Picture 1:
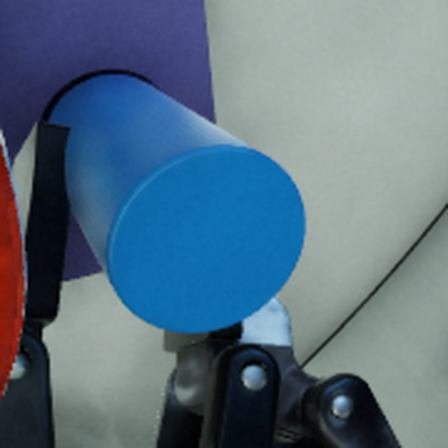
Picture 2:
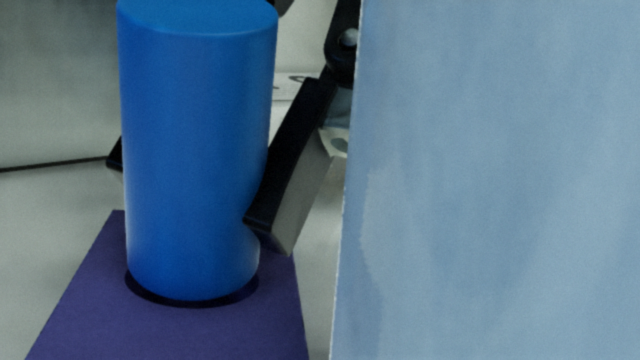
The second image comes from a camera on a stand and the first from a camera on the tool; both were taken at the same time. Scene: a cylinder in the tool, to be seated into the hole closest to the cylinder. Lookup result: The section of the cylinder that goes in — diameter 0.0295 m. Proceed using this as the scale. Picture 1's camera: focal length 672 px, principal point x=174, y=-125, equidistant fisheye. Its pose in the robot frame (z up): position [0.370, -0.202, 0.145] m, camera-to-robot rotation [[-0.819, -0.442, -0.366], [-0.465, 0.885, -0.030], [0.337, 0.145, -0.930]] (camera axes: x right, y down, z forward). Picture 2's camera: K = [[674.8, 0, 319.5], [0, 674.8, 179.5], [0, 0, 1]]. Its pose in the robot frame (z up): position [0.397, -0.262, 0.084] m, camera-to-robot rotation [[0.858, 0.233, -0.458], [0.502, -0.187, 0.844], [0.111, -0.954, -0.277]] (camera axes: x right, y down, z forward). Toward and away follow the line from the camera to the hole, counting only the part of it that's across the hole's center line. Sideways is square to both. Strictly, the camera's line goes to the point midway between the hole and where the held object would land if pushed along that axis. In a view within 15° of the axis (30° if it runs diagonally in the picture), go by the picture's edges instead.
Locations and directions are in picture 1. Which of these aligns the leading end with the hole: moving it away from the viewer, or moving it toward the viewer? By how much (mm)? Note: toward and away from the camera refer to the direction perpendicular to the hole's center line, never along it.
0 mm
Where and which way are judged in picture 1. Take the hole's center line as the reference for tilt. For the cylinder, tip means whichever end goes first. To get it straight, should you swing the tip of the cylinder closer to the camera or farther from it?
closer
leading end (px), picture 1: x=111, y=139
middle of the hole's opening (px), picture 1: x=106, y=130
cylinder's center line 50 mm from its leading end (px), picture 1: x=188, y=224
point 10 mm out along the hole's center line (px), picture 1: x=118, y=152
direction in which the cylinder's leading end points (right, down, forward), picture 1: [-0.31, 0.11, 0.94]
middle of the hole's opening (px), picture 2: x=193, y=277
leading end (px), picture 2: x=194, y=259
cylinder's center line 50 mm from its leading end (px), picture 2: x=199, y=52
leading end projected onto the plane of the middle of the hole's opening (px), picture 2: x=192, y=278
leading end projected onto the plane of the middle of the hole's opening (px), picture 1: x=106, y=129
